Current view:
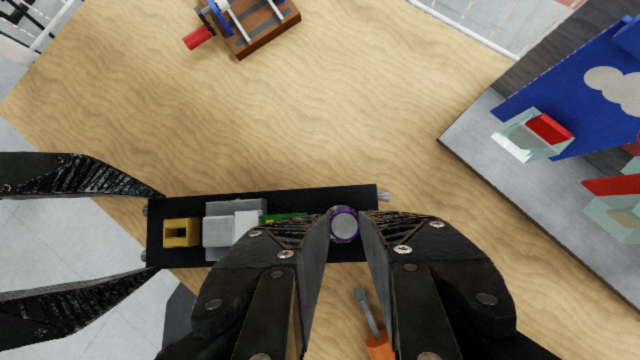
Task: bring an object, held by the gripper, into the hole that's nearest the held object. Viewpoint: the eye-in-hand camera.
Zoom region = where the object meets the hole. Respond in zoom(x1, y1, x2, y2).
zoom(290, 180, 390, 280)
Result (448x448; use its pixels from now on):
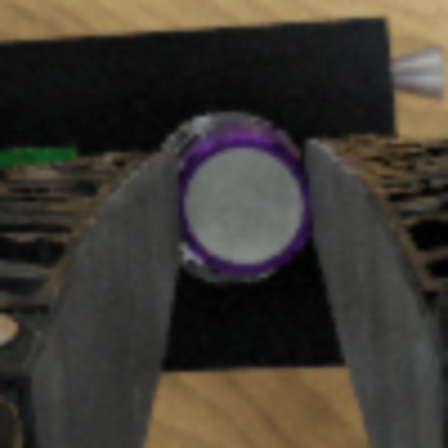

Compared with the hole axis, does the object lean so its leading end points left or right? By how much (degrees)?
0 deg

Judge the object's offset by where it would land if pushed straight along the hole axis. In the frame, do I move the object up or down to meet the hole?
down

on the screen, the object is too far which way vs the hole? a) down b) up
b

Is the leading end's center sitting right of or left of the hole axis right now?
right

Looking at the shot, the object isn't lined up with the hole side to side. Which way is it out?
Right

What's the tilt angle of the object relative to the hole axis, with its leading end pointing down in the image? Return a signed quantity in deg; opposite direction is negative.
-11

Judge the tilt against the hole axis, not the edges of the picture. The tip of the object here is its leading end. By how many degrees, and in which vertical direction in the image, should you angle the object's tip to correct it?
11° down
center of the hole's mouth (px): (228, 197)
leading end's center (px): (243, 187)
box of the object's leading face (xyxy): [176, 121, 311, 253]
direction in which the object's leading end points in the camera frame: [0.10, -0.06, 0.99]
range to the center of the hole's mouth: 15.3 cm
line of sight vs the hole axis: 3 deg
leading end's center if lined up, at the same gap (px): (228, 198)
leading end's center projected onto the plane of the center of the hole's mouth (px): (243, 186)
